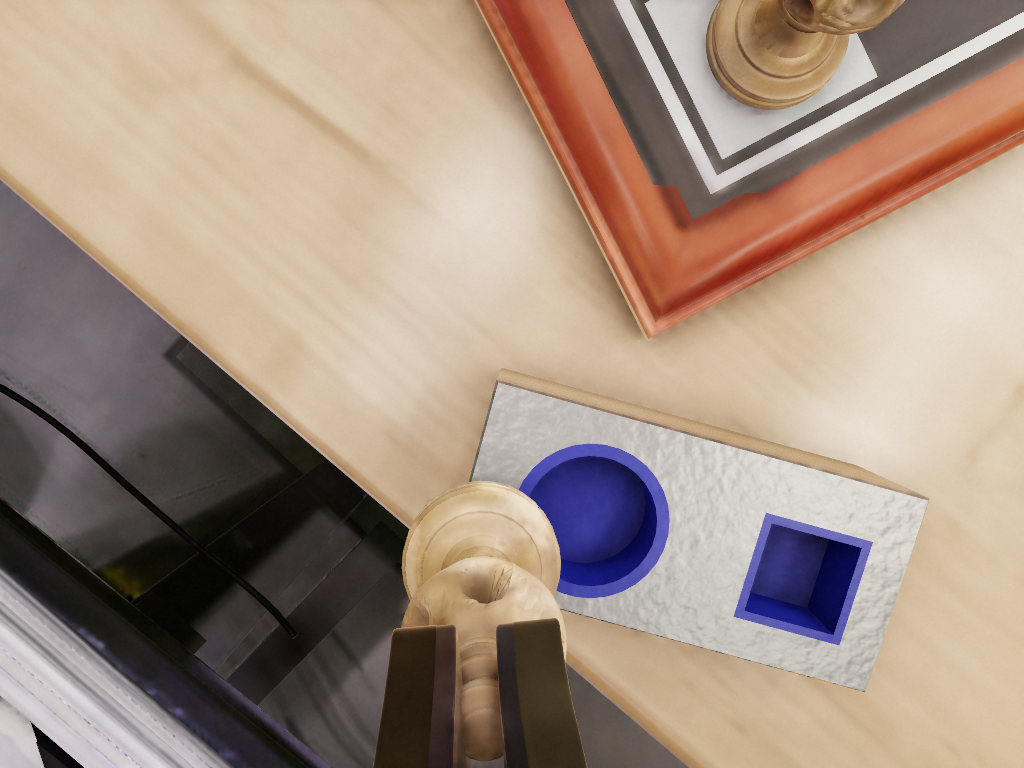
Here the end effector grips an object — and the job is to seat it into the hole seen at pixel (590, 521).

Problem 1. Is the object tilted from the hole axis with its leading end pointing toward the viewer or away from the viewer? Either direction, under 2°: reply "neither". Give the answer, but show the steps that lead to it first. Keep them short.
Leading end at (481, 555)
50 mm back along its center line: (480, 660)
If it were straight, that would be at (458, 684)
The difference has a component of 21.8 px toward the viewer
At about 7.96 px/mm, that's 21.8 / 7.96 = 2.7 mm
Its rear end leans asin(2.7 / 50) = 3° that way, so its leading end points away from the viewer
Answer: Away
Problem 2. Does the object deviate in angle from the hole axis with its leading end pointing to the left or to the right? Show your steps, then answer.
Leading end at (481, 555)
50 mm back along its center line: (480, 660)
If it were straight, that would be at (458, 684)
The difference has a component of 23.4 px to the right
At about 8.25 px/mm, that's 23.4 / 8.25 = 2.8 mm
Its rear end leans asin(2.8 / 50) = 3° that way, so its leading end points to the left
Answer: Left
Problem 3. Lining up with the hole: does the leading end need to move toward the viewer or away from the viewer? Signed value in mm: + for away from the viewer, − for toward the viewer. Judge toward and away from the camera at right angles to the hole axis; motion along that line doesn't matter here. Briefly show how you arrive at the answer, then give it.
Leading end at (481, 555), hole at (590, 521)
Gap along the axis ≈ 27.1 mm
Pushed straight in, it lands at (488, 517)
Its miss has a component of 11.2 px toward the viewer
Scale that way ≈ 4.44 px/mm
Offset = 11.2 / 4.44 = 2.5 mm
Answer: 2.5
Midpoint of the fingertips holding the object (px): (485, 699)
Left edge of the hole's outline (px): (524, 526)
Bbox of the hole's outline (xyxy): [524, 456, 656, 585]
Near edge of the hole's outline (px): (586, 456)
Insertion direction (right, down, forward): [0.02, -0.09, 1.00]
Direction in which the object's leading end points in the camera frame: [-0.04, -0.03, 1.00]
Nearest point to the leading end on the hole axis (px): (603, 560)
